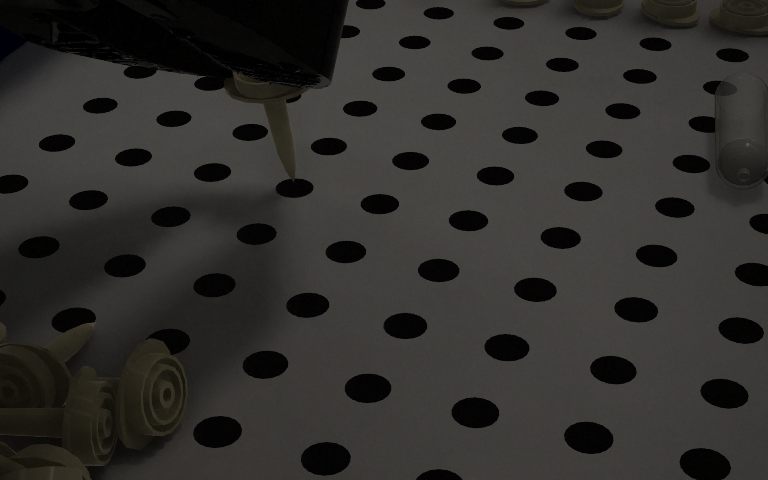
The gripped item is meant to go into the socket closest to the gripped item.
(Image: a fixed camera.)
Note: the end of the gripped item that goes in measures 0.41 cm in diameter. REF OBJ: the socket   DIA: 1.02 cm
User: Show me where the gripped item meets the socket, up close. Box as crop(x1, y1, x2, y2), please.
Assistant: crop(230, 80, 400, 250)
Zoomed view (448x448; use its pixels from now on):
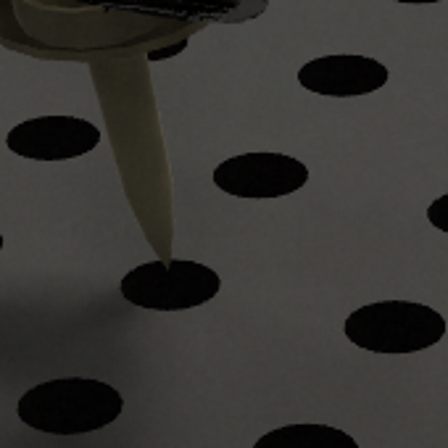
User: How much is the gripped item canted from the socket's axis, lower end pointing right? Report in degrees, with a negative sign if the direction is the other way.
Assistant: +8.8
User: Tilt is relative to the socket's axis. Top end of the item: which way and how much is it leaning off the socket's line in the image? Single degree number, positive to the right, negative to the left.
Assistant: -8.8°
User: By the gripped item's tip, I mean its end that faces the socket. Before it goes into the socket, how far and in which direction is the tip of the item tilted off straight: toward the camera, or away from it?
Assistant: 7.0° away from the camera
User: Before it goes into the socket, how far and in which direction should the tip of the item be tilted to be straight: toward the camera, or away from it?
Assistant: 7.0° toward the camera
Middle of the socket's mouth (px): (170, 284)
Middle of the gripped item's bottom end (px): (168, 271)
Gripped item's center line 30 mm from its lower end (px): (109, 29)
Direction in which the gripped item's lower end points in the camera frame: [0.15, 0.75, 0.64]
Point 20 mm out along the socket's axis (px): (162, 111)
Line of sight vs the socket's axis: 59.4°
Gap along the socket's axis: 1 mm
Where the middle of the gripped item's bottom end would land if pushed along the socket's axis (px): (169, 282)
